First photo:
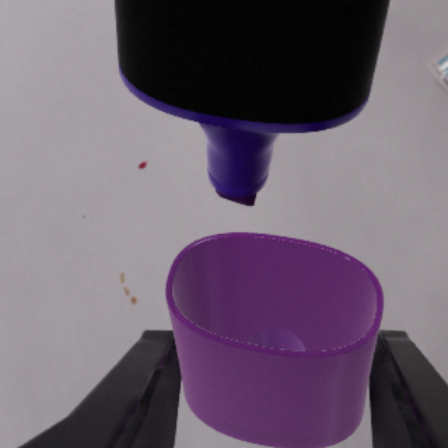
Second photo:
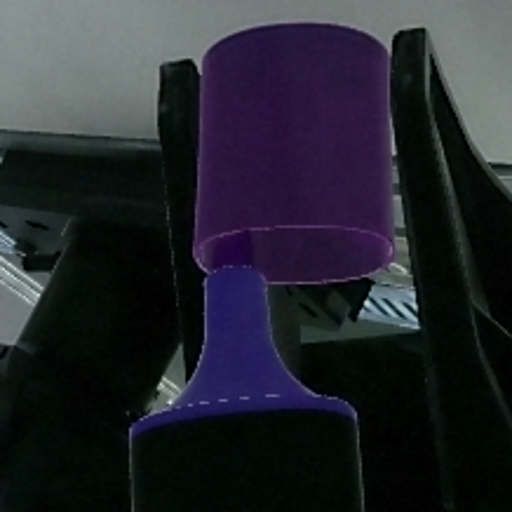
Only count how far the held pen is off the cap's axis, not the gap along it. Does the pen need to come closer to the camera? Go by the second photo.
No.
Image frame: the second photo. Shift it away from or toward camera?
Away
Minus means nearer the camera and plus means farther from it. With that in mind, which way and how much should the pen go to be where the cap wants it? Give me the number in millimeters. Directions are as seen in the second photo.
+10 mm
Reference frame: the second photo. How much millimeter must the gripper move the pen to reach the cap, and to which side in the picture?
8 mm to the right
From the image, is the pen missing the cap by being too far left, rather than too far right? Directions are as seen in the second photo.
Yes
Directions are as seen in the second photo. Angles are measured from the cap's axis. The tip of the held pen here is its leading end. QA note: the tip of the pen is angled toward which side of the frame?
Left
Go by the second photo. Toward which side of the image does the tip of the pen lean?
Left
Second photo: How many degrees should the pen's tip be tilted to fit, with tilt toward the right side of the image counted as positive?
4°
